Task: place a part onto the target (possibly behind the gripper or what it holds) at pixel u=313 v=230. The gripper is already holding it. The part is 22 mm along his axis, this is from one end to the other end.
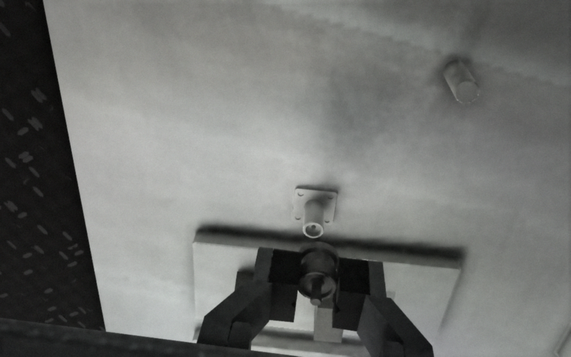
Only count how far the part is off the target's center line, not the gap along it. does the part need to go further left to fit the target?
yes

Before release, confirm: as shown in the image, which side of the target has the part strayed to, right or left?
Right

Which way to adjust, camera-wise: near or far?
Far.
